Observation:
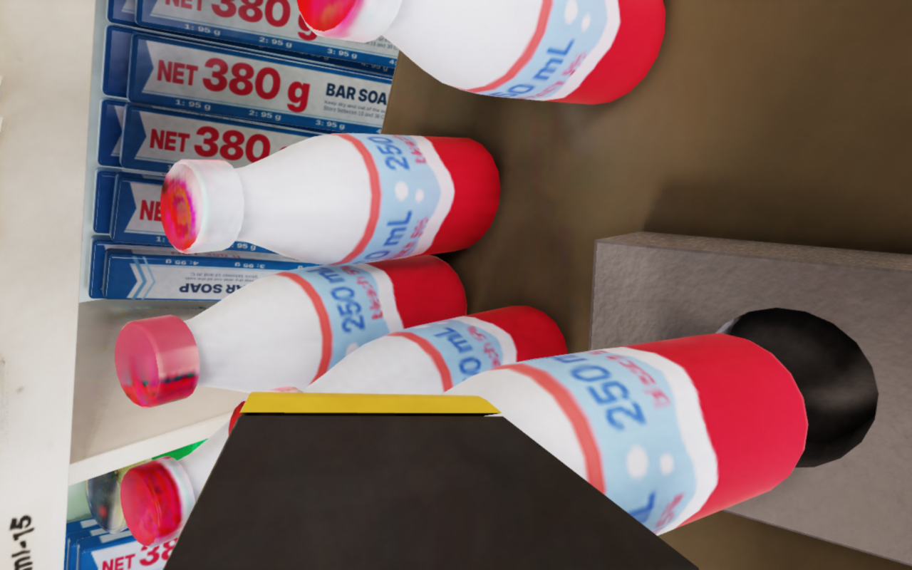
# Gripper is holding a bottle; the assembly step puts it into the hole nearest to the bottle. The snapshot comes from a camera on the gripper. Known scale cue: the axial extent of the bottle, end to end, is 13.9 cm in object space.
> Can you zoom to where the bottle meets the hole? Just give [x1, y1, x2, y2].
[402, 60, 912, 570]
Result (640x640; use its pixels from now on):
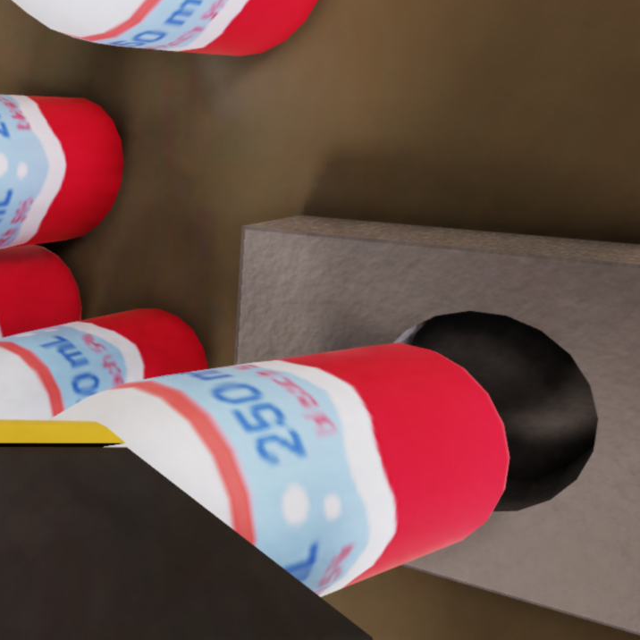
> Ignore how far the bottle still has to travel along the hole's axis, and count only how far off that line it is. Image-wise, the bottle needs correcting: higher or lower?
Higher
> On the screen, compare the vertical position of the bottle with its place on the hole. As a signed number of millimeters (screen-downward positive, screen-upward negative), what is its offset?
+6.6 mm
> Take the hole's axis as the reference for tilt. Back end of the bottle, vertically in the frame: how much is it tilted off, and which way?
3.1°, up
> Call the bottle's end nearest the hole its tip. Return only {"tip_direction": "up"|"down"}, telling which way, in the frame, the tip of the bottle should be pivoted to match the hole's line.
{"tip_direction": "up"}
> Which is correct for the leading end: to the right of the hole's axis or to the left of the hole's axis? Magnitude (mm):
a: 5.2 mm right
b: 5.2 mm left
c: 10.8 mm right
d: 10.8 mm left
d
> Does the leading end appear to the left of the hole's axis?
yes
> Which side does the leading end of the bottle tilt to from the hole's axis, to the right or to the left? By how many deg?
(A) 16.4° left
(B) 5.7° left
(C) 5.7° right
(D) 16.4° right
D
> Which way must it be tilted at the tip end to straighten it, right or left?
left
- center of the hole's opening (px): [475, 412]
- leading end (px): [414, 441]
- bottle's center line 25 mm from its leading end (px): [346, 458]
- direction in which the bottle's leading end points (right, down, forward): [0.79, -0.04, 0.61]
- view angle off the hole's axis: 19.4°
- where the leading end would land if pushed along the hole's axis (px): [424, 431]
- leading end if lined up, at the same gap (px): [466, 421]
